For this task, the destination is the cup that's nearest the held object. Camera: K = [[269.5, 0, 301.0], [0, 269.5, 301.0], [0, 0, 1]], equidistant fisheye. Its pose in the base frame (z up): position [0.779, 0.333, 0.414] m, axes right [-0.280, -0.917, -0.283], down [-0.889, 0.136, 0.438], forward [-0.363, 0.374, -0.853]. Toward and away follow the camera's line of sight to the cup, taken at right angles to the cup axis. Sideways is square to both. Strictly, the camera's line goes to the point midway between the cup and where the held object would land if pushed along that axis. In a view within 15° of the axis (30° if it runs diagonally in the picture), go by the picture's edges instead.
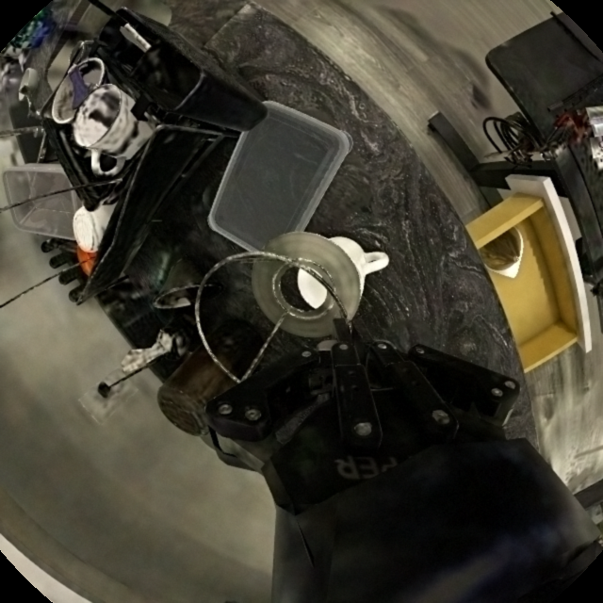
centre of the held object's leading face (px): (303, 288)
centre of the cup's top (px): (329, 283)
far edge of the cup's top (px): (314, 308)
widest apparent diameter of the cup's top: 68 px
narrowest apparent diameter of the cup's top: 61 px
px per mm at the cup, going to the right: 0.9
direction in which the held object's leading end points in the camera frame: [0.30, -0.43, 0.85]
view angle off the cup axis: 25 deg
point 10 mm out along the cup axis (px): (327, 286)
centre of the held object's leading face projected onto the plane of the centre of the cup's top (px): (322, 261)
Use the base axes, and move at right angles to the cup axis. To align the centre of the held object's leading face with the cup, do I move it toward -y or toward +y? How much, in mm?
-y, 1.3 mm
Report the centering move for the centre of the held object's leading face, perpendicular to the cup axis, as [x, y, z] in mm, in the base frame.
[-27.9, -1.3, 0.0]
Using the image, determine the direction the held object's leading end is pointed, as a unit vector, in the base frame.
[-0.01, -0.01, -1.00]
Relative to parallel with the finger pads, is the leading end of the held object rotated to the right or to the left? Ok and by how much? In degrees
right, 18 deg
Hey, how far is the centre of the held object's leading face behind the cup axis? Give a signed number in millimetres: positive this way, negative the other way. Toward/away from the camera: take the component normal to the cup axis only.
-19.5
